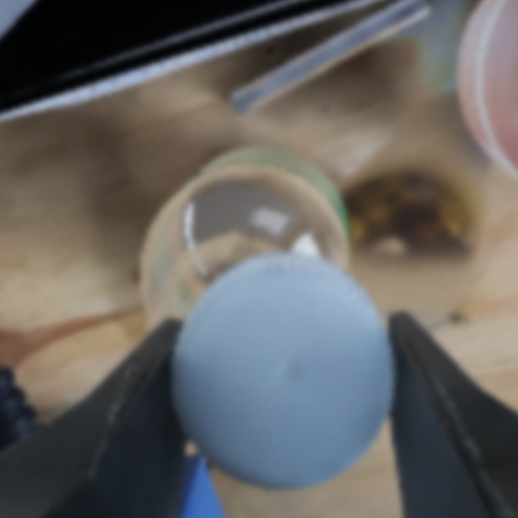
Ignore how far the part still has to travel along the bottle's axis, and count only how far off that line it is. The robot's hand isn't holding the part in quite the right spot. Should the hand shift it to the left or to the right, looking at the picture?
It should shift it to the left.
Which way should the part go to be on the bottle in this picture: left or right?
left
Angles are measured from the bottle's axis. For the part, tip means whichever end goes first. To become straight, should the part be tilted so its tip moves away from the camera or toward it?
It should be tilted so its tip moves toward the camera.
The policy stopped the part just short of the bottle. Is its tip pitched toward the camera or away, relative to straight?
Its tip is pitched away from the camera.
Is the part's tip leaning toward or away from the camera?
It's leaning away from the camera.
